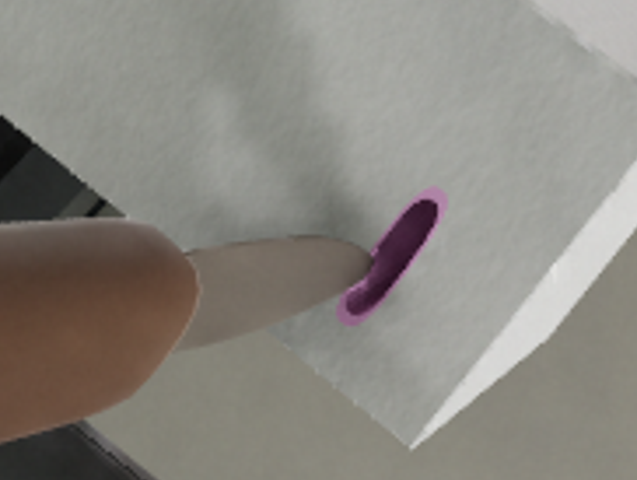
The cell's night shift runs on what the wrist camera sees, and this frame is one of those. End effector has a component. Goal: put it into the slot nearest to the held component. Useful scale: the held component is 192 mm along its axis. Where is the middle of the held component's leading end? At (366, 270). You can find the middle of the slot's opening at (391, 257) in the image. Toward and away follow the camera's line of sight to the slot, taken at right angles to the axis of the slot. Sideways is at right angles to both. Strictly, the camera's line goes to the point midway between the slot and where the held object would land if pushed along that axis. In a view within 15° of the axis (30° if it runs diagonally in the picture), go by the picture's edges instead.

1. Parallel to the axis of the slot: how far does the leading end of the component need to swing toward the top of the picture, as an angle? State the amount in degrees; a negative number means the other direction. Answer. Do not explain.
8.7
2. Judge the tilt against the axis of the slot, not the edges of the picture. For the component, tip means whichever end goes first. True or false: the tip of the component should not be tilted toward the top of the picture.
False
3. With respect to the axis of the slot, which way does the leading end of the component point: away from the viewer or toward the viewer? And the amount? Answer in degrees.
Toward, 3.5°
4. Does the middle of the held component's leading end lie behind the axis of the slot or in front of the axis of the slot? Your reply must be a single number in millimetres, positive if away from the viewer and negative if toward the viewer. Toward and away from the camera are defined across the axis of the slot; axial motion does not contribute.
2.7
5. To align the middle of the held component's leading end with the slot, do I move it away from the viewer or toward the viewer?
Toward
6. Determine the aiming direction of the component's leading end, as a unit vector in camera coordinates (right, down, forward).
[0.60, -0.04, 0.80]
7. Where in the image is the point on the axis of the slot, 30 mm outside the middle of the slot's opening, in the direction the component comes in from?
(284, 320)
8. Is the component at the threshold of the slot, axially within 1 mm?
Yes
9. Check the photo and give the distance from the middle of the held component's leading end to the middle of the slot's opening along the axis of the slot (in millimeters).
0.1 mm
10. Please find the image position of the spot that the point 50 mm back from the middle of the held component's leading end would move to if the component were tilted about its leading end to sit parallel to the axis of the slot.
(168, 386)
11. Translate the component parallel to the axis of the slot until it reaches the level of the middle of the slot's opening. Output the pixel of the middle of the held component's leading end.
(366, 269)
